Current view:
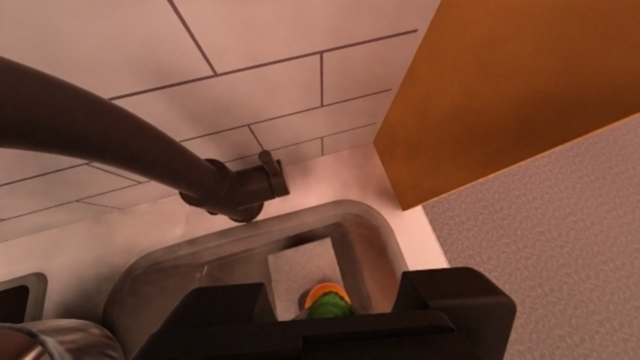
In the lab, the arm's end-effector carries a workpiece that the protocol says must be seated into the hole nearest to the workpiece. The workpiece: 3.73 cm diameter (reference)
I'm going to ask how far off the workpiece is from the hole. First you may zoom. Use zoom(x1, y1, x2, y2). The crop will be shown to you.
zoom(280, 250, 390, 360)
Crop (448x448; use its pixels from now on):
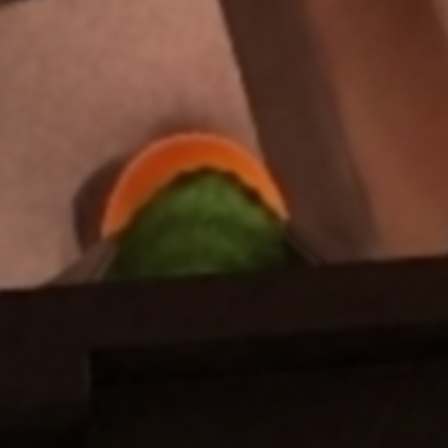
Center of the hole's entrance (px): (147,250)
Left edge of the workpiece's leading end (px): (106,228)
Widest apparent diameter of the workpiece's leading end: 209 px
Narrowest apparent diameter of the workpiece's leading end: 176 px
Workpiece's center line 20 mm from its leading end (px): (197,253)
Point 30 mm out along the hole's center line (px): (141,305)
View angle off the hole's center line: 16 degrees
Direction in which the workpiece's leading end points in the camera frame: [0.02, 0.41, 0.91]
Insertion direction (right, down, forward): [0.02, 0.33, 0.95]
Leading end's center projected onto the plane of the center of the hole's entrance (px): (194,220)
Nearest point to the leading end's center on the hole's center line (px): (146,263)
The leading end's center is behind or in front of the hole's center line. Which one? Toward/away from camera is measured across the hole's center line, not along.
In front
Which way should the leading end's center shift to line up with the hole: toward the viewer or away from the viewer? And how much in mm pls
Away, 5.9 mm
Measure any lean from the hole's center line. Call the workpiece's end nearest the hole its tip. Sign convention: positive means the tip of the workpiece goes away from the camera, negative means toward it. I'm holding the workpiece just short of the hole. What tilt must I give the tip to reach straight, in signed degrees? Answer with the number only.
-5
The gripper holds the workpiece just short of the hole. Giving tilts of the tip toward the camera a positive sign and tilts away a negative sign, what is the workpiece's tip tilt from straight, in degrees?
-5°
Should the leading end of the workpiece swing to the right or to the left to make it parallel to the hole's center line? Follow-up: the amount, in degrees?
Left, 1 degree
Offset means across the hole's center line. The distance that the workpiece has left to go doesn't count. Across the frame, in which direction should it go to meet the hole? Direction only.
left
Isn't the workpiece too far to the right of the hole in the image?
Yes
